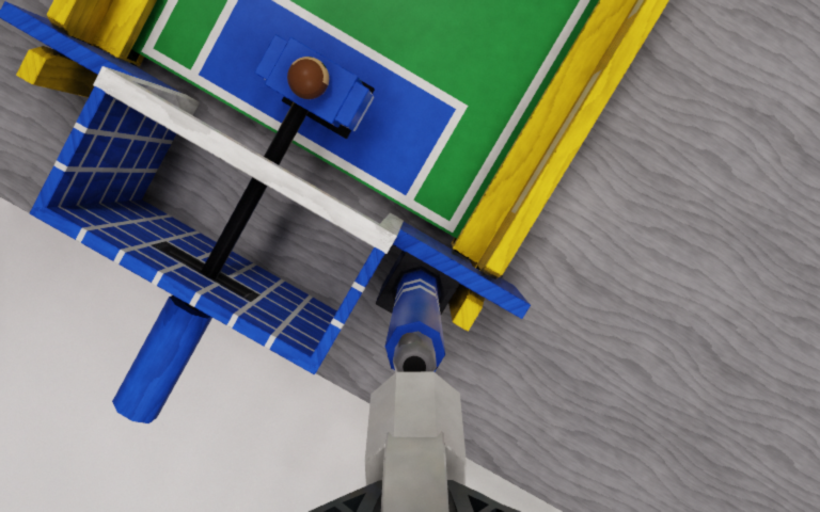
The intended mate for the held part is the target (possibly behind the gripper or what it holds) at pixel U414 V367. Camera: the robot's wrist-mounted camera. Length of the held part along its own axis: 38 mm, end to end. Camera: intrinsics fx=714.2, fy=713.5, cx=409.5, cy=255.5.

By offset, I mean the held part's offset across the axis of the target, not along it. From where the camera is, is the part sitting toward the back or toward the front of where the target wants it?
back
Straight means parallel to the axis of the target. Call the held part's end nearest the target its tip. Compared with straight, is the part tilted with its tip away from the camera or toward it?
It's tilted with its tip toward the camera.
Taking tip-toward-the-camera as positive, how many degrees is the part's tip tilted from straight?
19 degrees
